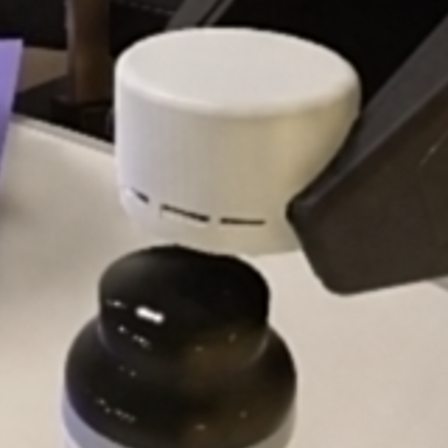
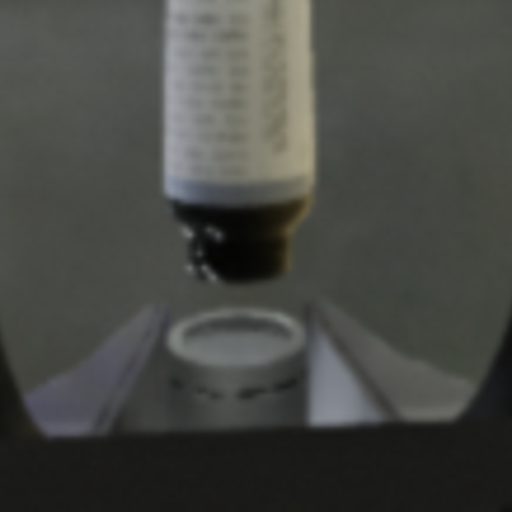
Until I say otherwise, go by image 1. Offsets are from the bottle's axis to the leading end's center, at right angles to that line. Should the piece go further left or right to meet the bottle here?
left
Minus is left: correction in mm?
-4.1 mm
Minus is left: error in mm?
4.1 mm
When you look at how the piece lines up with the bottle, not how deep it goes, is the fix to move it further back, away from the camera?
No
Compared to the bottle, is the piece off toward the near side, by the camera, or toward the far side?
Toward the far side, 4.8 mm.
